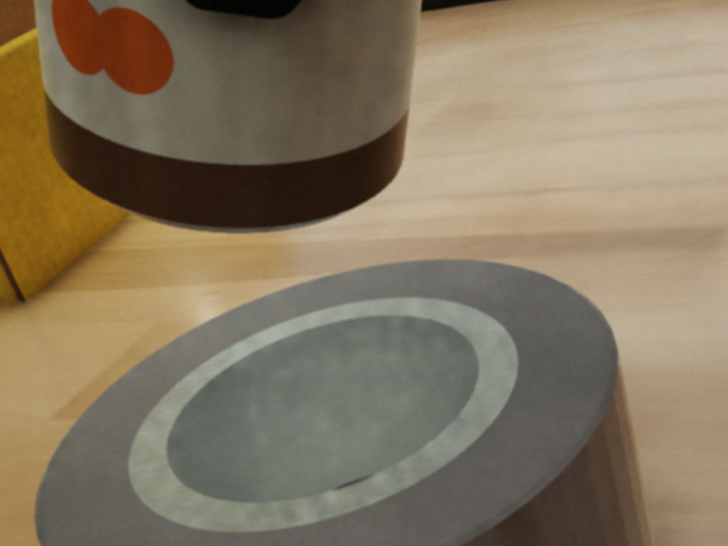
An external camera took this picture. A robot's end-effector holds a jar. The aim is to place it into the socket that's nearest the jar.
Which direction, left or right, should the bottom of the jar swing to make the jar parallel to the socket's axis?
Right
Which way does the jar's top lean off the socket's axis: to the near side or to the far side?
Near side
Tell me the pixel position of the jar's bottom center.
[231, 148]
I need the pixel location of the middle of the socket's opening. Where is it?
[321, 398]
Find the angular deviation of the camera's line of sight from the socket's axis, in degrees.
60.6°
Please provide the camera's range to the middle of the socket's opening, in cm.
16.3 cm
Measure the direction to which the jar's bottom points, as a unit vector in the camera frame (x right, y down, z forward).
[-0.12, 0.77, 0.62]
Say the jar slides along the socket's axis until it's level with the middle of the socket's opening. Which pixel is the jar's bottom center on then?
[321, 399]
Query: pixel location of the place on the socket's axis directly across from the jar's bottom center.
[231, 147]
